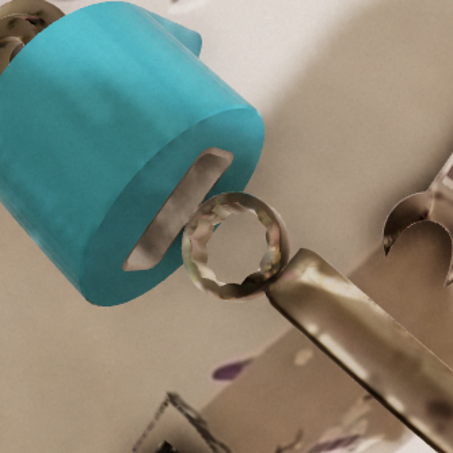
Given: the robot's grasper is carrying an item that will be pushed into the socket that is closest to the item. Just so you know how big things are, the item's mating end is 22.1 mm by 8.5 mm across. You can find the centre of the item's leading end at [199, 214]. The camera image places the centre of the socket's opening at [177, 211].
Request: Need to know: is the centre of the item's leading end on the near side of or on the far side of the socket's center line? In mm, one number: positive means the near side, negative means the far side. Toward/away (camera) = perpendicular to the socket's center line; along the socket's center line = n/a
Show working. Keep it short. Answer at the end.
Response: Leading end at [199, 214], socket at [177, 211]
Gap along the axis ≈ 0.4 mm
Pushed straight in, it lands at [197, 213]
Its miss has a component of 16.1 px to the far side
Scale that way ≈ 1.8 px/mm
Offset = 16.1 / 1.8 = 8.9 mm
So: -8.9
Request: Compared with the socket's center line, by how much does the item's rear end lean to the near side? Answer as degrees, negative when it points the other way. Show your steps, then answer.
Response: If it were straight, the item would be seen about 69° from end-on
It's seen about 64° from end-on
Its rear end leans 69 - 64 = 5° to the near side, so its leading end points to the far side
So: 5
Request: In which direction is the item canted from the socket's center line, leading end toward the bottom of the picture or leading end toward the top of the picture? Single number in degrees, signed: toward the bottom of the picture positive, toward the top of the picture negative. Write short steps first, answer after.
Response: Leading end at [199, 214]
50 mm back along its center line: [377, 372]
If it were straight, that would be at [377, 374]
The difference has a component of 1.0 px toward the top of the picture
At about 5.06 px/mm, that's 1.0 / 5.06 = 0.2 mm
Its rear end leans asin(0.2 / 50) = 0° that way
So: 0
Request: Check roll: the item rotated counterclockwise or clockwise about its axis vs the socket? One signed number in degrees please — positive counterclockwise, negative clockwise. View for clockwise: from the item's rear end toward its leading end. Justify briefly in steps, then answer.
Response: Across its leading end, its midline runs from [183, 234] to [215, 194]
Matched to the socket, that would run from [185, 235] to [213, 193]
So it's rolled about 8° clockwise
So: -8
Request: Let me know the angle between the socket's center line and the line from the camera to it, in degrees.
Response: 67
